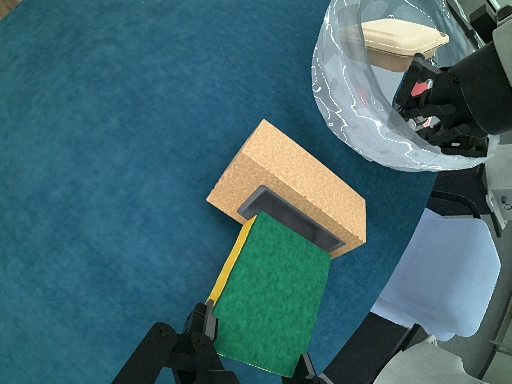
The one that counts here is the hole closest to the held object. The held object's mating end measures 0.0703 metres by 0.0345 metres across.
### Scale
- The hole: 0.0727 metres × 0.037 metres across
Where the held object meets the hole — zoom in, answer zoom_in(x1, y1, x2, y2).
zoom_in(130, 74, 440, 384)
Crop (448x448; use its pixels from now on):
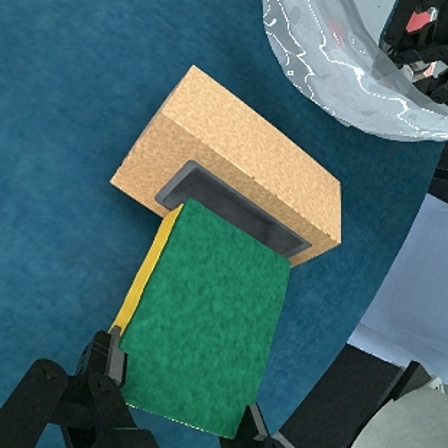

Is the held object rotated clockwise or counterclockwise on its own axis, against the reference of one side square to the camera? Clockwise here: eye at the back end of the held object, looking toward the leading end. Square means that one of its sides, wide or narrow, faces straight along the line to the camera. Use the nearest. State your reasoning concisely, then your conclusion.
Across its leading end, its midline runs from (175, 206) to (273, 267)
Square to the camera, that would run from (169, 219) to (285, 258)
So it's rolled about 25° clockwise
Answer: Clockwise

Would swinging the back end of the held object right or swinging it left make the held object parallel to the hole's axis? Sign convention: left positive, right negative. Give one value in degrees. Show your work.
Leading end at (227, 239)
50 mm back along its center line: (197, 321)
If it were straight, that would be at (203, 320)
The difference has a component of 5.3 px left
At about 2.09 px/mm, that's 5.3 / 2.09 = 2.5 mm
Its back end leans asin(2.5 / 50) = 3° that way, so its leading end points right
Answer: -3

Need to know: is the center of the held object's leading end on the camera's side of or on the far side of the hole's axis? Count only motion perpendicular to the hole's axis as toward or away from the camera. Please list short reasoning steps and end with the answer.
Leading end at (227, 239), hole at (232, 223)
Gap along the axis ≈ 2.7 mm
Pushed straight in, it lands at (228, 235)
Its miss has a component of 13.2 px away from the camera
Scale that way ≈ 1.13 px/mm
Offset = 13.2 / 1.13 = 11.7 mm
Answer: Far side

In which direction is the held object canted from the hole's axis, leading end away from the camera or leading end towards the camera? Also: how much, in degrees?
Towards, 6°

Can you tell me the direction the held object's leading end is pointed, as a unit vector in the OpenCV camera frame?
[0.35, -0.70, 0.62]

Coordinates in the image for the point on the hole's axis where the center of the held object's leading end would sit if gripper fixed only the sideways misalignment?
(231, 226)
